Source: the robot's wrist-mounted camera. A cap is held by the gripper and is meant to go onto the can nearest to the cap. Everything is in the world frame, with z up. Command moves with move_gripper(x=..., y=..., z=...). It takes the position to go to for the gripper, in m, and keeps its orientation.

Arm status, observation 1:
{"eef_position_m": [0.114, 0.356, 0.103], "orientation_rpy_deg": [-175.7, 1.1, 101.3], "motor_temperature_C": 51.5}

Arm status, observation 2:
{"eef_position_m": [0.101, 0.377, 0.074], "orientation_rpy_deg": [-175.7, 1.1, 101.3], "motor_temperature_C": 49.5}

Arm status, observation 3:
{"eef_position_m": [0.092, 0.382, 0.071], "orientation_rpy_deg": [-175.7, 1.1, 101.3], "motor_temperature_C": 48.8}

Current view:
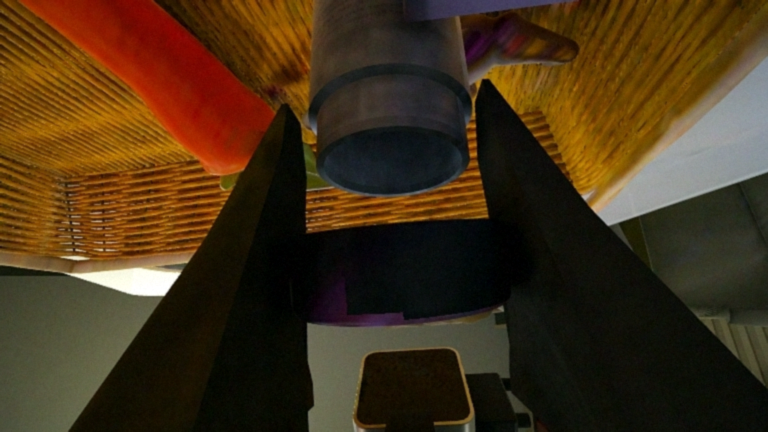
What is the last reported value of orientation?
[-175.7, 1.1, 101.3]

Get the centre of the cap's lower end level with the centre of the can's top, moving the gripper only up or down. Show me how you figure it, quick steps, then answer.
Now at [0.092, 0.382, 0.071]
Move by [0.000, 0.000, -0.018]
x: 0.092 + 0.000 = 0.092
y: 0.382 + 0.000 = 0.382
z: 0.071 - 0.018 = 0.053
So: move_gripper(x=0.092, y=0.382, z=0.053)

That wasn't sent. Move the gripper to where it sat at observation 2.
move_gripper(x=0.101, y=0.377, z=0.074)

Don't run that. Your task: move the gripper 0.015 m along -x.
move_gripper(x=0.077, y=0.382, z=0.071)
